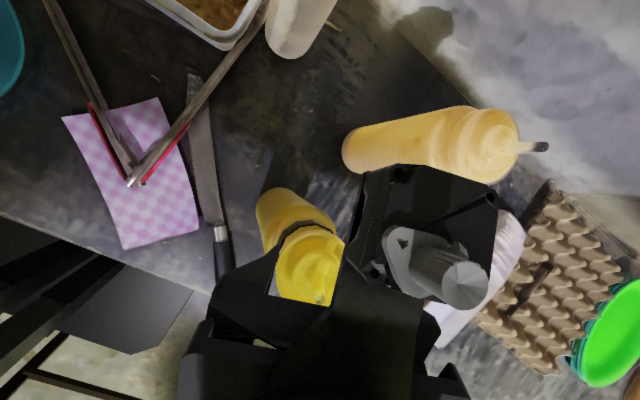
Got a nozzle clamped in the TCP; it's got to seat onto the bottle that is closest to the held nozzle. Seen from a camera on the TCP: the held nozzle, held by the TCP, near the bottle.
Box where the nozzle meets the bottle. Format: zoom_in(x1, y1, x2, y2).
zoom_in(230, 170, 370, 310)
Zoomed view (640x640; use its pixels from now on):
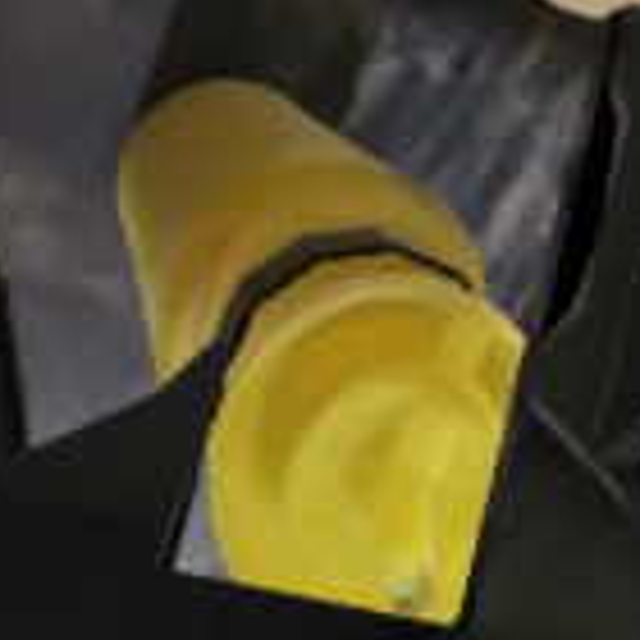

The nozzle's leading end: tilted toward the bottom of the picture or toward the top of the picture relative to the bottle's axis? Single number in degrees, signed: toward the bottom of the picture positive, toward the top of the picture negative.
3.7

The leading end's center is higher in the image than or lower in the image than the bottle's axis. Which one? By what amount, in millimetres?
5.5 mm lower

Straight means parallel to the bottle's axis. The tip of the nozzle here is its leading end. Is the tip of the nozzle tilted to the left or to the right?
The tip is tilted to the right.
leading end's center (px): [384, 443]
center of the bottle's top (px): [367, 391]
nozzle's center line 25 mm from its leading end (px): [396, 503]
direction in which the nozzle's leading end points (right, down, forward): [-0.09, -0.09, 0.99]
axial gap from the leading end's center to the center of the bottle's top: 8.9 mm
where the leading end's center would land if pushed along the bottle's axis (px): [370, 422]
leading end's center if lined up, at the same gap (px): [380, 410]
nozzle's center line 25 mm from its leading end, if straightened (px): [428, 511]
